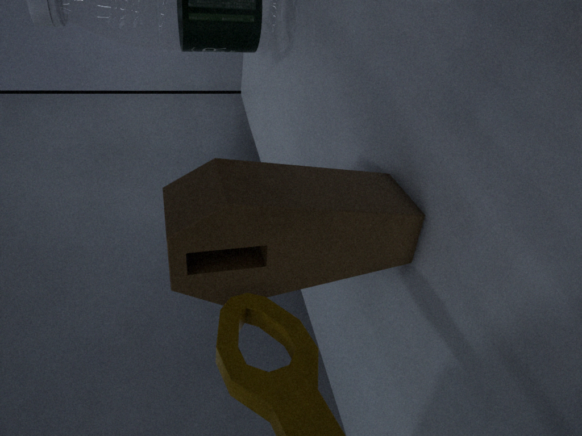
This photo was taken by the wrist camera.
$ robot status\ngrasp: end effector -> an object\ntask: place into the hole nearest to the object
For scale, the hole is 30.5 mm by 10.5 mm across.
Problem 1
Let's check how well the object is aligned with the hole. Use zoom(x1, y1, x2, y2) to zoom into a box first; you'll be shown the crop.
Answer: zoom(50, 126, 360, 436)
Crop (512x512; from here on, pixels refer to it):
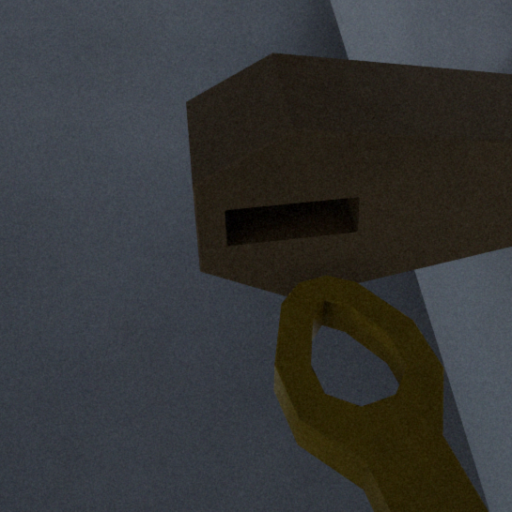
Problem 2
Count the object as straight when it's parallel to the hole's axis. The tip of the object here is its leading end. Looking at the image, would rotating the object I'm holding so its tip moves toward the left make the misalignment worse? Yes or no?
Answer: Yes
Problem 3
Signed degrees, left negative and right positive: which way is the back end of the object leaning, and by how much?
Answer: +11.6°
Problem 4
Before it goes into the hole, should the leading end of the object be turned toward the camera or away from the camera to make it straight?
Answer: away
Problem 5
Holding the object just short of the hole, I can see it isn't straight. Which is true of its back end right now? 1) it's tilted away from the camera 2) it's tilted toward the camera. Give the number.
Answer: 1
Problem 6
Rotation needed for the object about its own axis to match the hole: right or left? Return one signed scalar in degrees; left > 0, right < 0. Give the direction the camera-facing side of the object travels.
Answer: +1.0
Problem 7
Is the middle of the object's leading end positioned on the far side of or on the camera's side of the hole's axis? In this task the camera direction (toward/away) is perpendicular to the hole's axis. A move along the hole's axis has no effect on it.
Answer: Camera's side
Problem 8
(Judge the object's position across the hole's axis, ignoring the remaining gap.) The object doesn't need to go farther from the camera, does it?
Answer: Yes, it does.
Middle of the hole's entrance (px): (293, 221)
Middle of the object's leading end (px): (311, 291)
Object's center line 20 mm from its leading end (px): (351, 366)
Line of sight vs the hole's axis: 40.0°
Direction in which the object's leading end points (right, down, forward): [-0.45, -0.57, 0.69]
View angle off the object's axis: 51.4°
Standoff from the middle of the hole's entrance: 25 mm
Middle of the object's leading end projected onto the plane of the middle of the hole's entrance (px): (293, 215)
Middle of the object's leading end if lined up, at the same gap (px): (311, 298)
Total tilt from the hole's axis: 12.7°
